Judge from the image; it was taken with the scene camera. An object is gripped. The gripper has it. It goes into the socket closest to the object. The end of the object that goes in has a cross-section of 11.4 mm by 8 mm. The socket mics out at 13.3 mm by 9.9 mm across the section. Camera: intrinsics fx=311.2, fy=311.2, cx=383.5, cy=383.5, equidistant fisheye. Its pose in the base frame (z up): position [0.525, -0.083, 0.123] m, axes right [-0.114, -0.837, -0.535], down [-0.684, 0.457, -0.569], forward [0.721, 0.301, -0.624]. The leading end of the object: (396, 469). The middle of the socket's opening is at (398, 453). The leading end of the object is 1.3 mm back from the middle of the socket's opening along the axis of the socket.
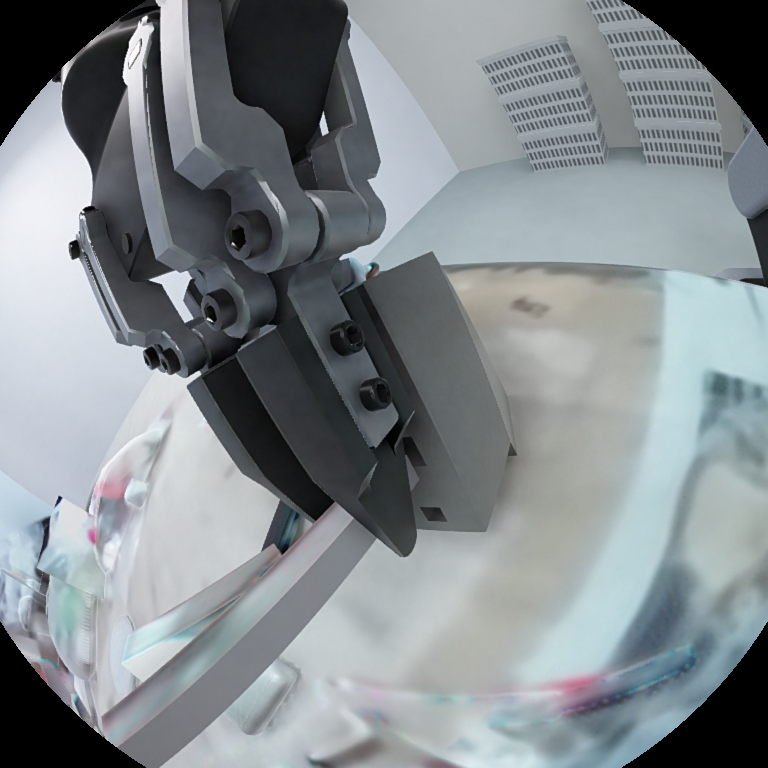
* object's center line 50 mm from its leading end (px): (268, 618)
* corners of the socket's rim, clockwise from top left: (370, 441), (411, 436), (427, 466), (386, 468)
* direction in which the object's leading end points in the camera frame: [0.48, -0.39, 0.79]
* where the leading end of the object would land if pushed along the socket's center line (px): (398, 465)
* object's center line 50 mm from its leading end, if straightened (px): (285, 632)
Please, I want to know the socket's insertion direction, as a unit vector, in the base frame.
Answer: [0.82, -0.38, -0.42]
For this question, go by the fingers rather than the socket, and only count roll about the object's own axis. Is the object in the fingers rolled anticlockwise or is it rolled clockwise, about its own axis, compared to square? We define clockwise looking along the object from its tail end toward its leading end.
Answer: anticlockwise
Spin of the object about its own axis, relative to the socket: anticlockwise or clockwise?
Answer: anticlockwise
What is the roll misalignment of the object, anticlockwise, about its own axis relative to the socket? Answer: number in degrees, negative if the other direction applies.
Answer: 4.1
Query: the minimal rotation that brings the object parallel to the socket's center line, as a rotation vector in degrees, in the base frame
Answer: [-3, -7, -1]
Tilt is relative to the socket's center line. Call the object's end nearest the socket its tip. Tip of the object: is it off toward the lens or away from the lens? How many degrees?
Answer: Away from the lens, 5.9°
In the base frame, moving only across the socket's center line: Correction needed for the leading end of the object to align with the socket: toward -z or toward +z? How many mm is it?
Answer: +z, 4.1 mm
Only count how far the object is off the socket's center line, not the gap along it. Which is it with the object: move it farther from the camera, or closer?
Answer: Move it closer to the camera, 4.4 mm.
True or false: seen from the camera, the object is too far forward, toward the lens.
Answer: False
